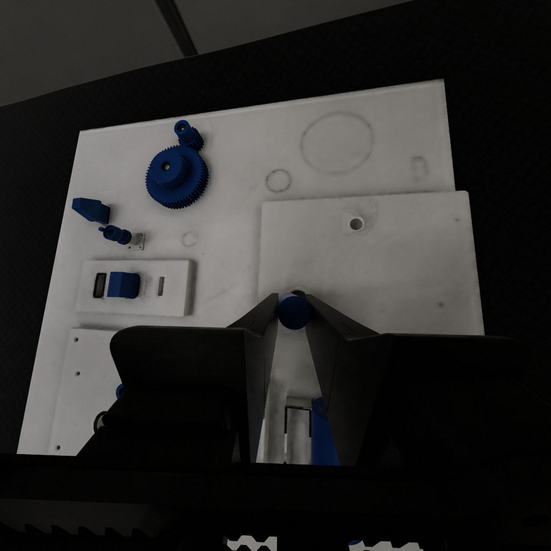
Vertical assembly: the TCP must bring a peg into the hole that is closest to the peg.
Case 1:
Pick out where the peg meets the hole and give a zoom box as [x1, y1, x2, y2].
[240, 260, 340, 360]
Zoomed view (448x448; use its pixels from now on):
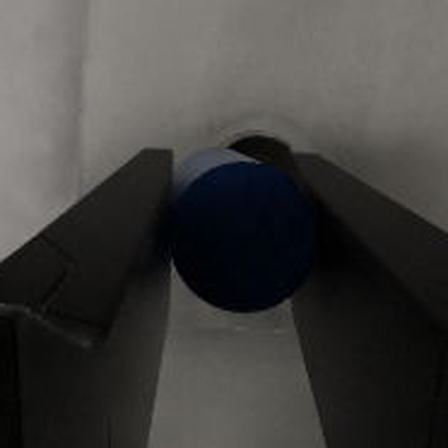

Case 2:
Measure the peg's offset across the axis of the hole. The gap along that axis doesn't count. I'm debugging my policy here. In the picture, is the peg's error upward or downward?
Downward

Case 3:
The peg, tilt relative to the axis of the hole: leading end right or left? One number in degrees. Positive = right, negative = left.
-8

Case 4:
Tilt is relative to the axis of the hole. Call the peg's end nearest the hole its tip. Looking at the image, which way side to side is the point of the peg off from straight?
Left

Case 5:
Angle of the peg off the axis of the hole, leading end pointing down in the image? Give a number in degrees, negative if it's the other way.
-4

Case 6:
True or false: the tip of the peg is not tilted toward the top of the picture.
False

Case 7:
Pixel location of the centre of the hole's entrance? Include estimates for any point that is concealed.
(255, 182)

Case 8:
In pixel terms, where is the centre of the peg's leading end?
(216, 195)

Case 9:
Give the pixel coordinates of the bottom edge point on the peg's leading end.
(216, 244)

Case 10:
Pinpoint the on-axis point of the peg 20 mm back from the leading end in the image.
(224, 208)

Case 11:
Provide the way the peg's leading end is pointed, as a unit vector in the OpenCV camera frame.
[0.01, 0.06, 1.00]

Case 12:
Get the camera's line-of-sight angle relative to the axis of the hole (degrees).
2

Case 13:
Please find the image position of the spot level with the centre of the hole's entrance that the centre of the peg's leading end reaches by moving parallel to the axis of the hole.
(218, 195)

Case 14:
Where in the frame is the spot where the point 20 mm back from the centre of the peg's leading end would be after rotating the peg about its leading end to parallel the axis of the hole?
(204, 197)

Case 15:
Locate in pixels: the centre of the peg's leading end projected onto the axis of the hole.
(254, 182)
